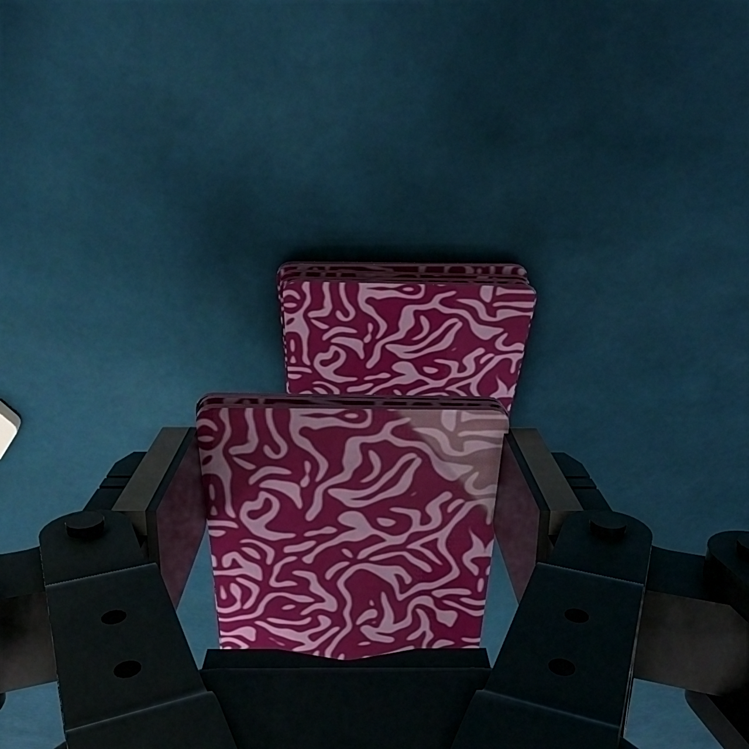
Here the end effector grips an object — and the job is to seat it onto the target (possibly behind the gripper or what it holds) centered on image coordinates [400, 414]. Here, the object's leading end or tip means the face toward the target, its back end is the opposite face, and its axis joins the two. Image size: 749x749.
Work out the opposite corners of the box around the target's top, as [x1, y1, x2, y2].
[281, 279, 542, 513]
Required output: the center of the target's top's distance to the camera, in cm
21.2 cm
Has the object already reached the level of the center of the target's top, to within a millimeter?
no
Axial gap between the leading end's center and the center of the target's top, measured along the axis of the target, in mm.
48.4 mm
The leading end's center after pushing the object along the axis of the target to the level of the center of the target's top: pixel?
(351, 396)
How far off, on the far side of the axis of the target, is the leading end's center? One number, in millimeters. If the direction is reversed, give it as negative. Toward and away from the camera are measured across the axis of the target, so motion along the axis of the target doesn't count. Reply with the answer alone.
-7.0
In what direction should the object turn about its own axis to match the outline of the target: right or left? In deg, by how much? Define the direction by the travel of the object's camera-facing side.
0°
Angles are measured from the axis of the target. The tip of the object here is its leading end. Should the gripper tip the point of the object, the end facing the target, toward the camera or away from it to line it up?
Toward the camera
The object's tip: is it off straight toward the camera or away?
Away, by 13°.
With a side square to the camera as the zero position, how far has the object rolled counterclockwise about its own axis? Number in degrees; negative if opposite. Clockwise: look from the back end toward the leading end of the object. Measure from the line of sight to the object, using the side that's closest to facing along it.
0
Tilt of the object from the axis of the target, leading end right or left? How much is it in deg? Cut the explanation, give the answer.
1° left
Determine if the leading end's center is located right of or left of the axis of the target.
left
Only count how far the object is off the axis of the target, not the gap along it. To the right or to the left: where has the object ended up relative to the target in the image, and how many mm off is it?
To the left, 12.7 mm
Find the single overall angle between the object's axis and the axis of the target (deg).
13
